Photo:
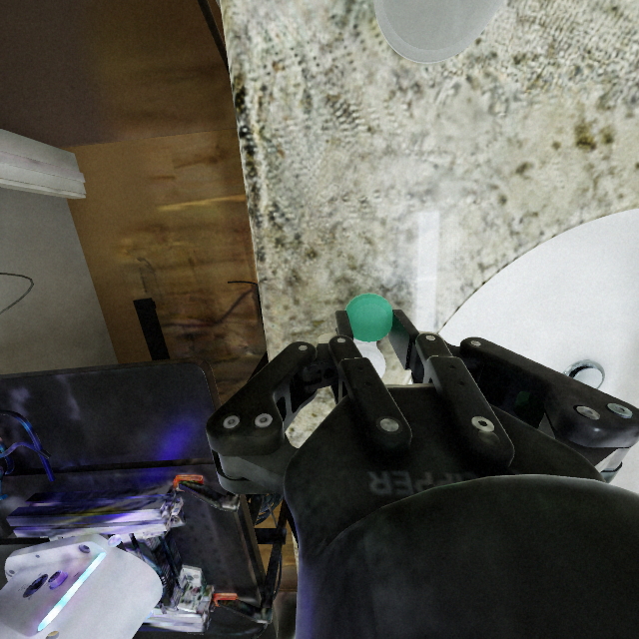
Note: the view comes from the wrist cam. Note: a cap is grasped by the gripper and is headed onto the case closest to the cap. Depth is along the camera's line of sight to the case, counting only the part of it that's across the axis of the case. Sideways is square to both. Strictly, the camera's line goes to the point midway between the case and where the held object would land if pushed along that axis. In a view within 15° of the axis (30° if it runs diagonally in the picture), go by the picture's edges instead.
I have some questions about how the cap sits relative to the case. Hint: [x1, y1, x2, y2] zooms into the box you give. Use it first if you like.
[310, 270, 410, 370]
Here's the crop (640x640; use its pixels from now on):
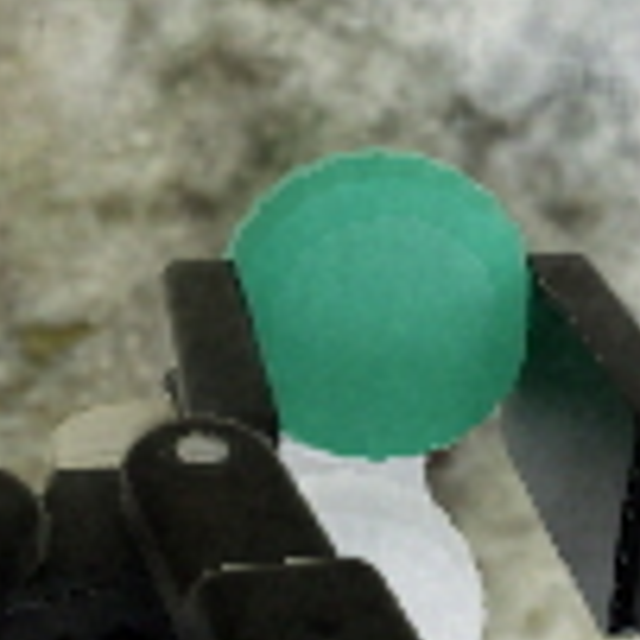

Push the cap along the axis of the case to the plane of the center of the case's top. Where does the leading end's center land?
(362, 281)

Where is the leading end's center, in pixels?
(370, 299)

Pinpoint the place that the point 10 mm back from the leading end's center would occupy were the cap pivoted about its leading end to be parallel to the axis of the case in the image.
(382, 327)

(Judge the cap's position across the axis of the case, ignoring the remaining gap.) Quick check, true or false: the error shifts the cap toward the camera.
True

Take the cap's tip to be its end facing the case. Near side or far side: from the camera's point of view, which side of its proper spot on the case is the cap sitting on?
Near side

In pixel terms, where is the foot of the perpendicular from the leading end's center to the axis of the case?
(368, 370)

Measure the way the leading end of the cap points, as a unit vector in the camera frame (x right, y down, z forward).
[0.05, -0.27, 0.96]

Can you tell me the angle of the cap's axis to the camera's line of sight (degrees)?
17°

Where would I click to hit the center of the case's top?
(360, 350)

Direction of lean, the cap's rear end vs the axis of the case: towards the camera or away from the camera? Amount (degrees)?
towards, 1°

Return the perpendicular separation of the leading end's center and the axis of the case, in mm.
7.8 mm
